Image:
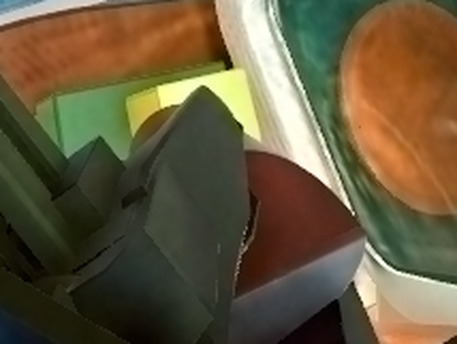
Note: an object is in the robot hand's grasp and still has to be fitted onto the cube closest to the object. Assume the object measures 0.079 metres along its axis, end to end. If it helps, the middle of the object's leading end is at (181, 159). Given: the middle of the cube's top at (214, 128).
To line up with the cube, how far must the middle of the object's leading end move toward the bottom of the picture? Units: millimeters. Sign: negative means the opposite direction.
-7
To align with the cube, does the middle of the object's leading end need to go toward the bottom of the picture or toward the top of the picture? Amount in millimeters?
Up, 7 mm
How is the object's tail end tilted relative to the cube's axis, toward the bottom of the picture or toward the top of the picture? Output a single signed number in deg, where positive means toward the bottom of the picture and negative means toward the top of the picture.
+11
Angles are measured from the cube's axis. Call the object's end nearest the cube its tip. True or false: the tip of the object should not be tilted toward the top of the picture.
True
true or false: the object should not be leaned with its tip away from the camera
true
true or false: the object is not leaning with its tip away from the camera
false
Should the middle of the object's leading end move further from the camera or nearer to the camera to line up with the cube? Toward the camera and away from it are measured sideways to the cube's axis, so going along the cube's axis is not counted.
Further
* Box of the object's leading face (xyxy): [127, 103, 233, 217]
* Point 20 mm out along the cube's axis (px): (246, 123)
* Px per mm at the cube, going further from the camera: 3.2
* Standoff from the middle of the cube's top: 13 mm
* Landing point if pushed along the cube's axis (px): (162, 160)
